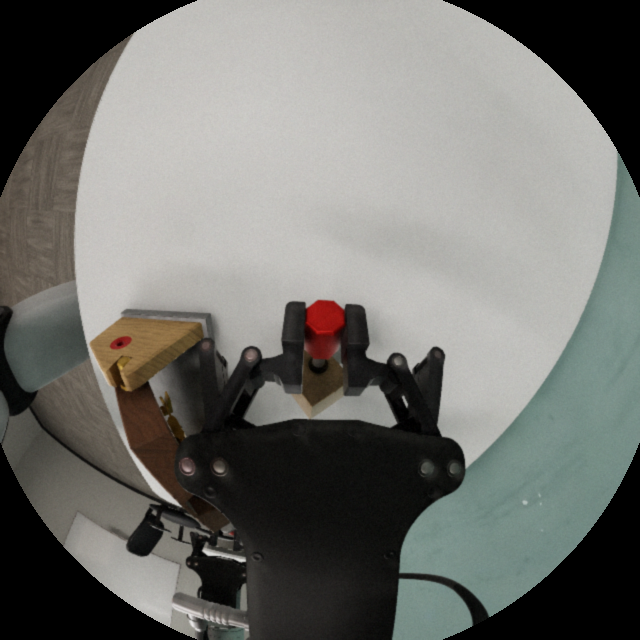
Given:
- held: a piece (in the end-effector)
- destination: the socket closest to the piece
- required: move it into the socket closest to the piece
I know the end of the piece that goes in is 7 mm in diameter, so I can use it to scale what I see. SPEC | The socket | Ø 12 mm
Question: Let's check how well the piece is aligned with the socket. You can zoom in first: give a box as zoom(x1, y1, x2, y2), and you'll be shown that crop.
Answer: zoom(260, 300, 360, 400)
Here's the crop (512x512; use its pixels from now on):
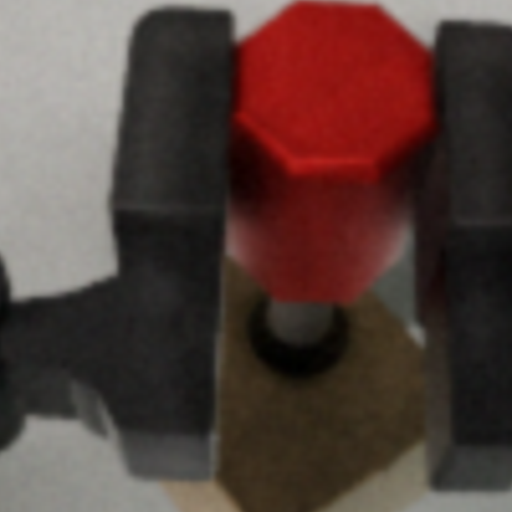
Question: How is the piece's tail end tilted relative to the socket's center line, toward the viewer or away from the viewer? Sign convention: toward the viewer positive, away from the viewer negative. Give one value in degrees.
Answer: 9
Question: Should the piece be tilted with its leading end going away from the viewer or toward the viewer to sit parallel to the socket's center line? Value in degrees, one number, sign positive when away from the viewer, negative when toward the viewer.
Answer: -9
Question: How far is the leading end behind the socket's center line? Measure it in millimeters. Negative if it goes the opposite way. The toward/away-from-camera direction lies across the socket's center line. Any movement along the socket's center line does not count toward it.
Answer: 0
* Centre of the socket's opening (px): (298, 331)
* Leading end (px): (298, 321)
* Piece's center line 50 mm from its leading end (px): (332, 110)
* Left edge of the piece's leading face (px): (269, 316)
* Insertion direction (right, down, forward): [-0.08, 0.62, 0.78]
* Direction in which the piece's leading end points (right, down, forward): [-0.06, 0.49, 0.87]
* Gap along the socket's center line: 2 mm
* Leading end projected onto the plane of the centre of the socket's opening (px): (297, 330)
